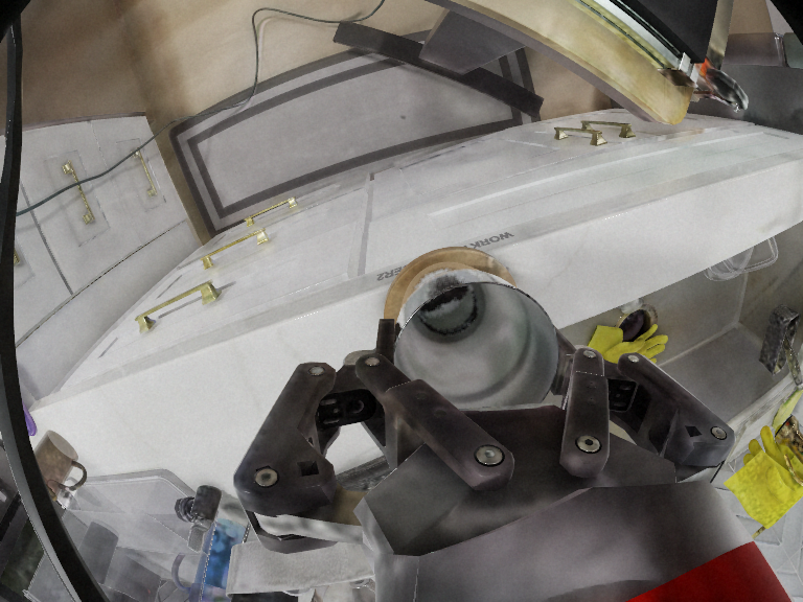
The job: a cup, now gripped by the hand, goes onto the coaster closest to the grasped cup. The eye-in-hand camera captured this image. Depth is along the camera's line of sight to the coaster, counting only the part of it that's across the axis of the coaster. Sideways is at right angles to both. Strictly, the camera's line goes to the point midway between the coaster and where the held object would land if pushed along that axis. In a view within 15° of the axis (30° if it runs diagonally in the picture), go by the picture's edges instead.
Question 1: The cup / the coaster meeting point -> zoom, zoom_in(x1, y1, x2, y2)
zoom_in(240, 140, 600, 500)
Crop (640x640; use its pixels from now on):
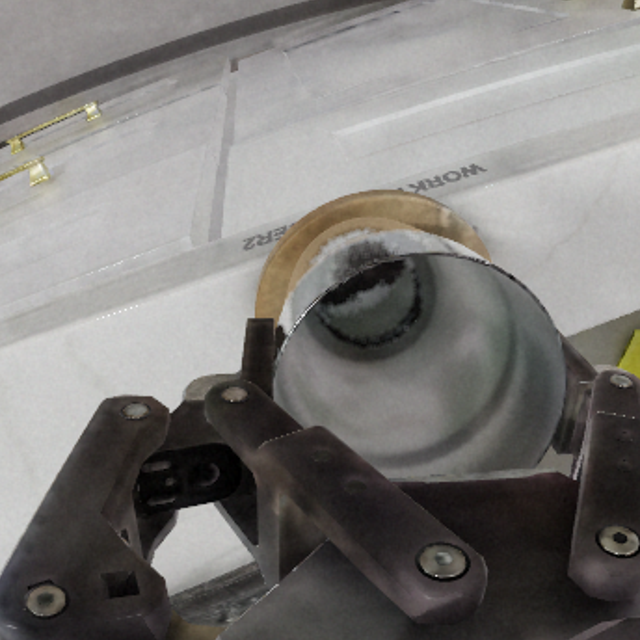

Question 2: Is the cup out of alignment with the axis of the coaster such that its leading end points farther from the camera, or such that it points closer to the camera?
Farther

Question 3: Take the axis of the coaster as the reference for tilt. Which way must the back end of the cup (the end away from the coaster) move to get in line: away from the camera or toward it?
Away from the camera

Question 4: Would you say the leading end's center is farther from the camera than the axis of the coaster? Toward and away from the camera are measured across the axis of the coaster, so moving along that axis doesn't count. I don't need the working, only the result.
No

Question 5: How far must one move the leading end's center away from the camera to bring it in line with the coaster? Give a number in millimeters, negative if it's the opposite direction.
17.8

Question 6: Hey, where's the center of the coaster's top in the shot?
(380, 315)

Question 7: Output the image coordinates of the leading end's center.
(365, 290)

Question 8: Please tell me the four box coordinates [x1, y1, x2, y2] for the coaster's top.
[254, 197, 498, 412]

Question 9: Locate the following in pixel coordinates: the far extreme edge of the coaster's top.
(412, 403)

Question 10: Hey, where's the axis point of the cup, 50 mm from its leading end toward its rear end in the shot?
(388, 331)

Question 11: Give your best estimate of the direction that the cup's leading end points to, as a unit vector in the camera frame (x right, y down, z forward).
[-0.01, -0.23, 0.97]

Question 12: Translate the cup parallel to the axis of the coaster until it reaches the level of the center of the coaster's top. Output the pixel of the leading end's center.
(361, 279)
